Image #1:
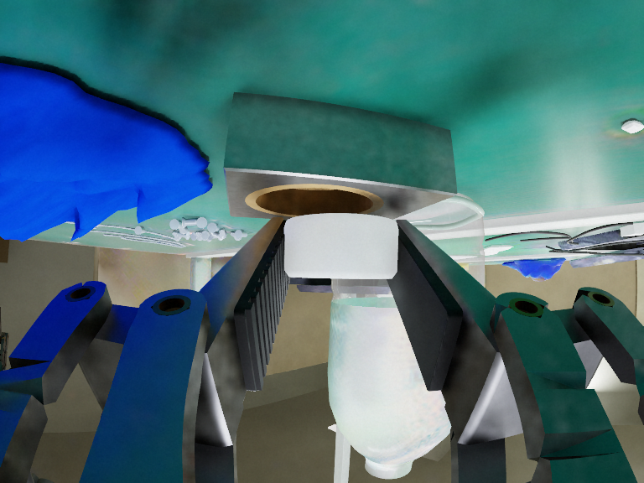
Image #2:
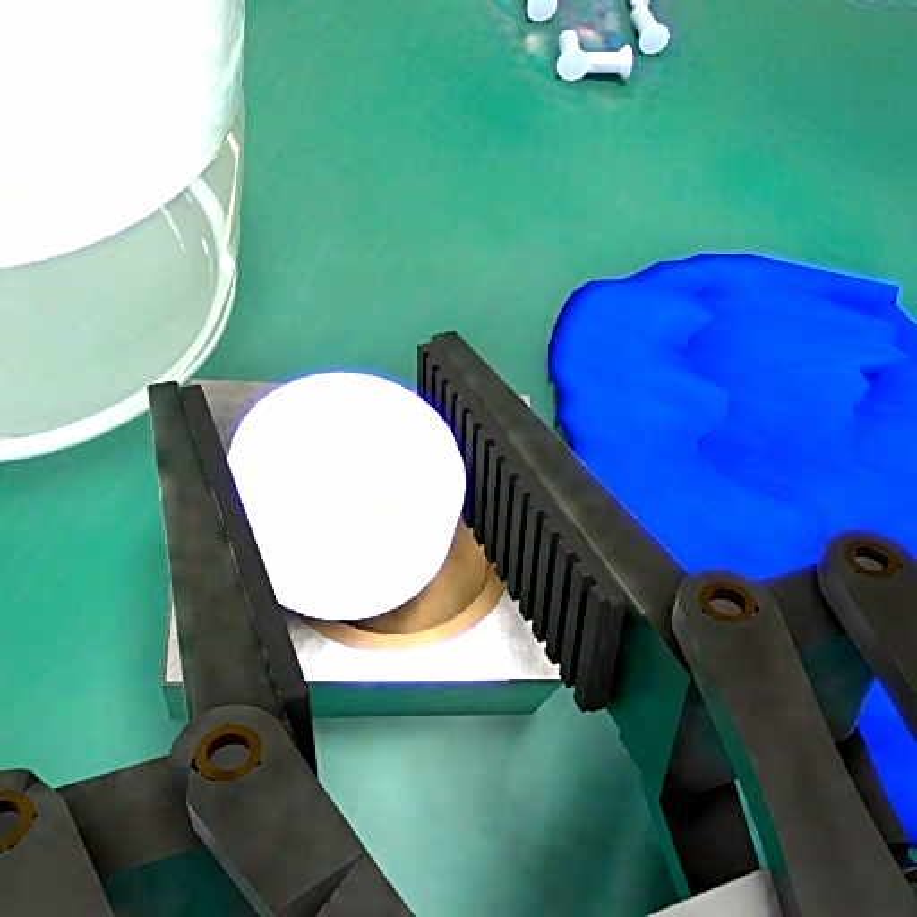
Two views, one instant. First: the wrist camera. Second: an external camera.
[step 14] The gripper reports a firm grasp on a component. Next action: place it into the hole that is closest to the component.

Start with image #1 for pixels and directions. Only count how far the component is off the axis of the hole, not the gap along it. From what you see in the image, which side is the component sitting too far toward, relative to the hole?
The right

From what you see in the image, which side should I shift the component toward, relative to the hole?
The left

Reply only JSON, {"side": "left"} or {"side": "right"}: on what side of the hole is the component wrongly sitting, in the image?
{"side": "right"}

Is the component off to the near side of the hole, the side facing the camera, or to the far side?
far

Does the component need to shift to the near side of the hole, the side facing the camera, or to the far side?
near
